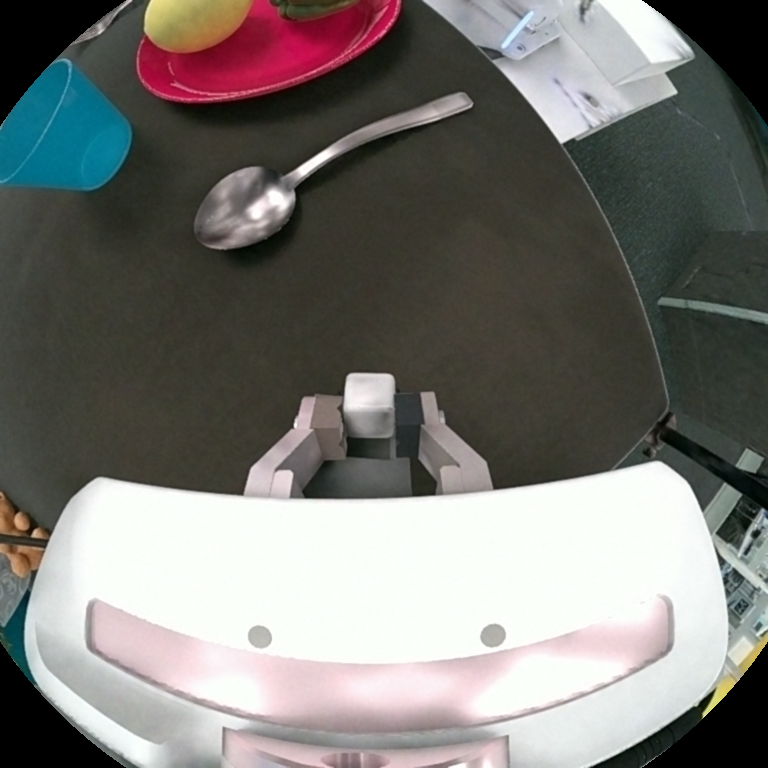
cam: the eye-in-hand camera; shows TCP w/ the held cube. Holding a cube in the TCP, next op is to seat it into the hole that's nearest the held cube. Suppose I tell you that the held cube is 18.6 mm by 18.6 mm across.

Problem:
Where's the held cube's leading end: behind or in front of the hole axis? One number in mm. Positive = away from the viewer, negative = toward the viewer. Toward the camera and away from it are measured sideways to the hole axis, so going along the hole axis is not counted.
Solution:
1.6
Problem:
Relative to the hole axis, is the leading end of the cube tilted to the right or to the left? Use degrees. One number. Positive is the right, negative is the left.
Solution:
8
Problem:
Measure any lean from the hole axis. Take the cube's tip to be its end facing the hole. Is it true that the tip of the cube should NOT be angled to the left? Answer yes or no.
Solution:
no
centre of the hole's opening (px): (367, 433)
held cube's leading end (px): (369, 420)
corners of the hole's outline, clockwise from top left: (341, 408), (394, 414), (395, 460), (337, 455)
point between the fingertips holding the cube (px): (369, 406)
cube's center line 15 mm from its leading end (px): (370, 395)
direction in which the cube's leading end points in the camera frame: [-0.04, 0.71, 0.71]
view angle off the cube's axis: 38 deg
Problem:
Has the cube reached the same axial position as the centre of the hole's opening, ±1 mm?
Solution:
no
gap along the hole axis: 7.3 mm
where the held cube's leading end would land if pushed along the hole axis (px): (367, 430)
